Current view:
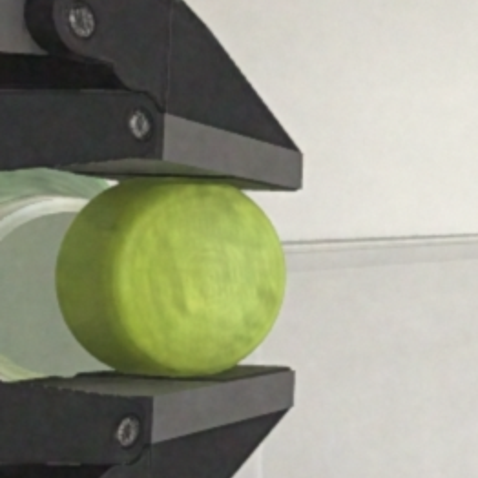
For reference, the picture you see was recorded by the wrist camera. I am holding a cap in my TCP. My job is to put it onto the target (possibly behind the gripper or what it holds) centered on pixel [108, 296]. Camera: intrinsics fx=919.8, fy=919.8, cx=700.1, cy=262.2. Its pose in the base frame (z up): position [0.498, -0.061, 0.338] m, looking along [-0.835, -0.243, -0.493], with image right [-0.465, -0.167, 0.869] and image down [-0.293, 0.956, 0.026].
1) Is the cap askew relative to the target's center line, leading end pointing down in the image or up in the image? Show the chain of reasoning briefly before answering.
Leading end at (158, 276)
10 mm back along its center line: (202, 276)
If it were straight, that would be at (197, 278)
The difference has a component of 2.2 px up in the image
At about 6.69 px/mm, that's 2.2 / 6.69 = 0.3 mm
Its back end leans asin(0.3 / 10) = 2° that way, so its leading end points down in the image
So: down

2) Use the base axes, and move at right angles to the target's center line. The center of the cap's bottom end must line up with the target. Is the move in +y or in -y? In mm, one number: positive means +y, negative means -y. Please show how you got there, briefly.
Move down in the image ≈ 3.7 mm, along [-0.20, 0.98, 0.00]
Move away from the camera ≈ -4.9 mm, along [-0.98, -0.20, 0.00]
y: 3.7 × 0.98 + -4.9 × -0.2 = 4.6 mm
So: +4.6

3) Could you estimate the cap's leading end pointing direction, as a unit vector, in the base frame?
[0.08, 0.05, -1.00]

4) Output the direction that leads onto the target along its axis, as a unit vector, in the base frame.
[0.00, 0.00, -1.00]

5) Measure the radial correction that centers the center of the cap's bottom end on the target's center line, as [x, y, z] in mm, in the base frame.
[4.1, 4.6, 0.0]

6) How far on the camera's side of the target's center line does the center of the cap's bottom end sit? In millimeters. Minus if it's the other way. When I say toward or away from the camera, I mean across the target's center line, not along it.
-4.9

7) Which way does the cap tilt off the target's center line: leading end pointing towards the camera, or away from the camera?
towards

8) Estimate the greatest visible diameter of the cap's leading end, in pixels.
200 px

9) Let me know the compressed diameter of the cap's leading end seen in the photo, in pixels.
190 px

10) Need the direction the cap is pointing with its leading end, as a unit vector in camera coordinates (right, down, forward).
[-0.91, 0.00, 0.41]

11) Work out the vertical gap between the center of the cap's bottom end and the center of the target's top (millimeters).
4.0 mm

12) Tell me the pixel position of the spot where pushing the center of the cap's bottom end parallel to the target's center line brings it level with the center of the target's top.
(143, 275)

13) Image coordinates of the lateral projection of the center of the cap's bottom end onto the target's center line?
(122, 298)
